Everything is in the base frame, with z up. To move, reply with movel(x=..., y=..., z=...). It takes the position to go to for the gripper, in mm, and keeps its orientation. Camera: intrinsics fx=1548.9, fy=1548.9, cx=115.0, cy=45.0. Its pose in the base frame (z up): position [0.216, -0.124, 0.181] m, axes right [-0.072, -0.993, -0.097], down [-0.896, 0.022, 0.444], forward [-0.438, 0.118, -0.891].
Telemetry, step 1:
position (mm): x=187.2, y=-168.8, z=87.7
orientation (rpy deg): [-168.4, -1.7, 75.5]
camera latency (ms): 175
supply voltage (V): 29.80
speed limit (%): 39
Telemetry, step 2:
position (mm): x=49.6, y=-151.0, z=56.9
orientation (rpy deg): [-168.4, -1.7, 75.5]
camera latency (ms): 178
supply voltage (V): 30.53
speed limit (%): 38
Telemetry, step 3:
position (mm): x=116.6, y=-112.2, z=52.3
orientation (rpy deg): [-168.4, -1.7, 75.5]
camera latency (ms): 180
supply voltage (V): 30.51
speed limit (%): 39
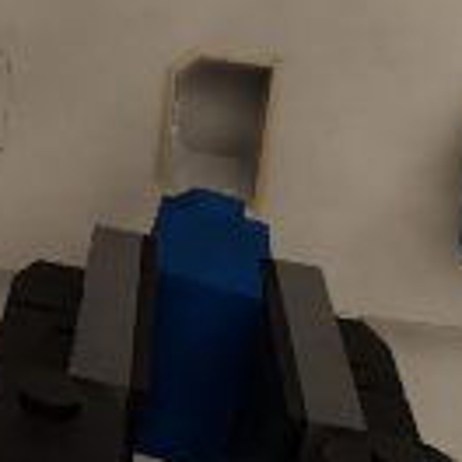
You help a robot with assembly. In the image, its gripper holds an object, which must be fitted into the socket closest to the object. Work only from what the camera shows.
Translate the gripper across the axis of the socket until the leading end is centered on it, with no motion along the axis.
movel(x=123.4, y=-114.9, z=52.3)
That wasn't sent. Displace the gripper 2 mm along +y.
movel(x=116.6, y=-110.2, z=52.3)
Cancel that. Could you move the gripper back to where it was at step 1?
movel(x=187.2, y=-168.8, z=87.7)
